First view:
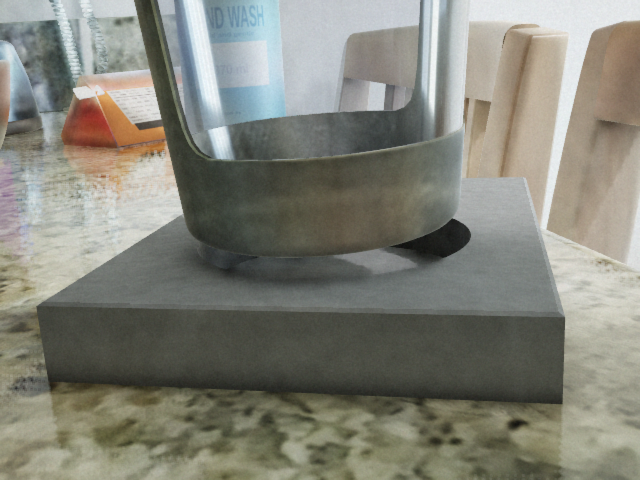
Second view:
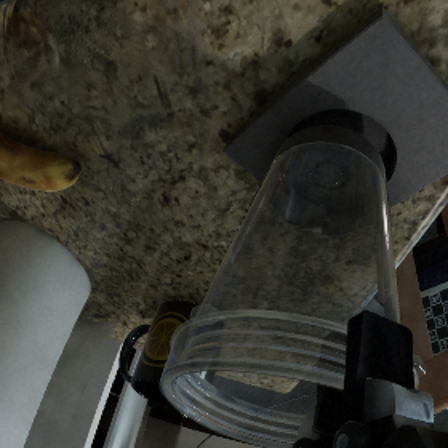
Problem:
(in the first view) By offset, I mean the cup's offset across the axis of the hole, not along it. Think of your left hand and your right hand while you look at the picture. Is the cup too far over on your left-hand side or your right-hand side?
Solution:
It's too far over on the left-hand side.
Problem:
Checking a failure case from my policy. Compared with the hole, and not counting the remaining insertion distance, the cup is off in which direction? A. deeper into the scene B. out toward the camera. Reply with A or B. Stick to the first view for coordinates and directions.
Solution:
B
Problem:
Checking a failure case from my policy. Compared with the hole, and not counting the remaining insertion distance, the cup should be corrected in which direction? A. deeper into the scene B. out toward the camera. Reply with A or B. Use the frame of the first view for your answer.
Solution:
A
